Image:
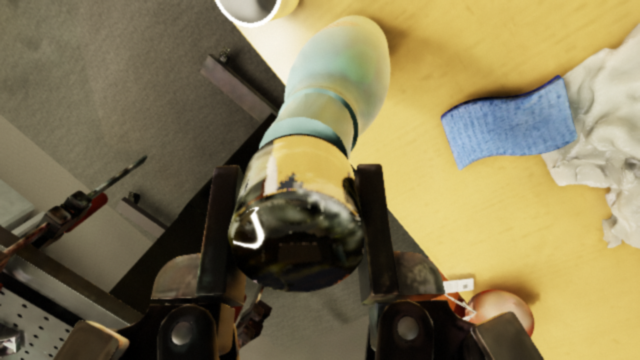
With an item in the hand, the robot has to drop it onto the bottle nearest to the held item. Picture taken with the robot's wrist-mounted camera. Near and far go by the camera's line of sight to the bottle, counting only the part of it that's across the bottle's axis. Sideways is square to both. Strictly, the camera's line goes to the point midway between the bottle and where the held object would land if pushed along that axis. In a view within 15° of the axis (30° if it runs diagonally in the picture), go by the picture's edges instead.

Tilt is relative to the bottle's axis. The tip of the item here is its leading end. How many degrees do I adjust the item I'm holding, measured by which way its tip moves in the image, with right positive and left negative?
13°
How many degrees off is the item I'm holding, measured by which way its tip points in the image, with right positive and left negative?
-13°
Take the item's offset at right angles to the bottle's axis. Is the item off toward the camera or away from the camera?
away from the camera
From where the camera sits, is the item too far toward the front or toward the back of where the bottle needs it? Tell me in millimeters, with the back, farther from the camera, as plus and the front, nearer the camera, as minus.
+5.2 mm
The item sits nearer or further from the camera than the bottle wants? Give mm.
Further, 5.2 mm.
